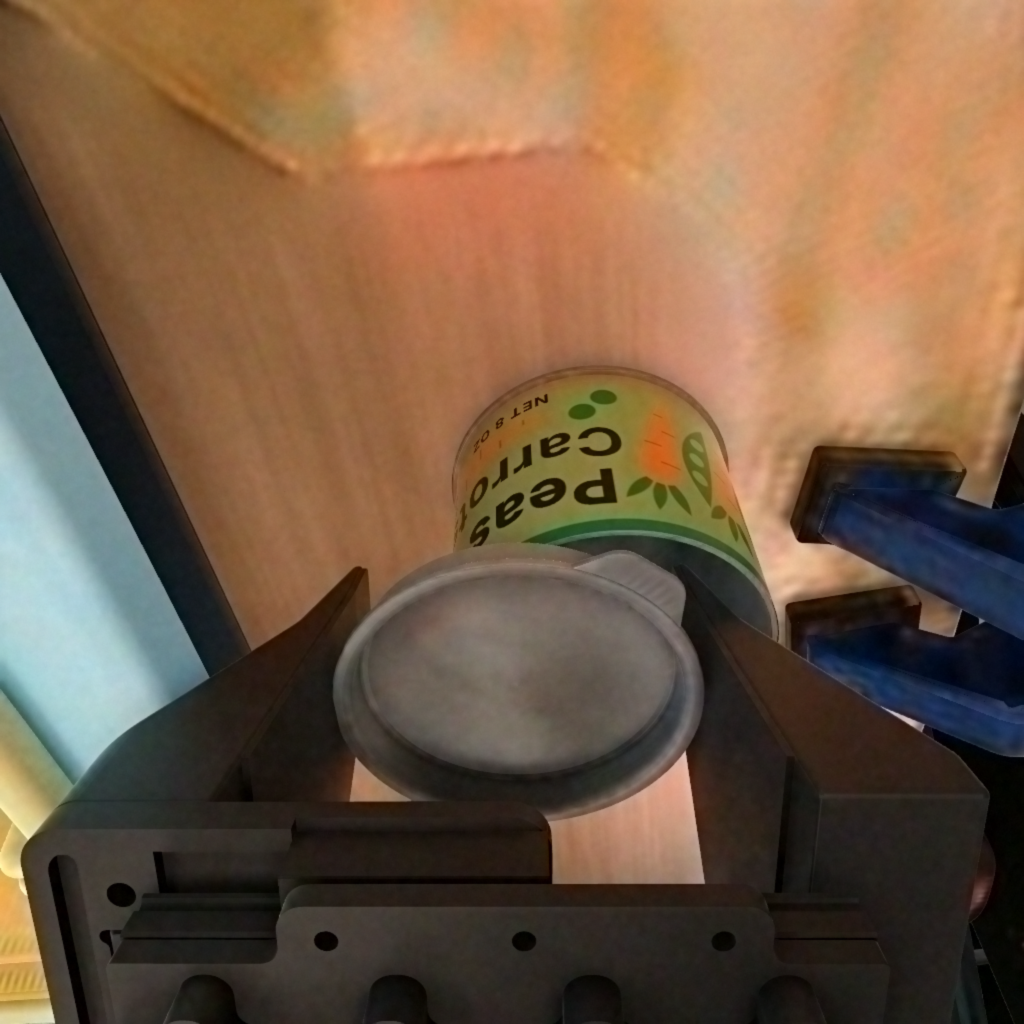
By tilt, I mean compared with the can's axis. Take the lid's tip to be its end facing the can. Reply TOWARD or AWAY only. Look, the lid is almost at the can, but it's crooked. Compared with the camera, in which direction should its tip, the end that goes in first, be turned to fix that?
TOWARD

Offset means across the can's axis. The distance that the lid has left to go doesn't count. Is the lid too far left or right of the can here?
left

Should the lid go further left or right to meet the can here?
right

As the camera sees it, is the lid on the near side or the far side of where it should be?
the near side
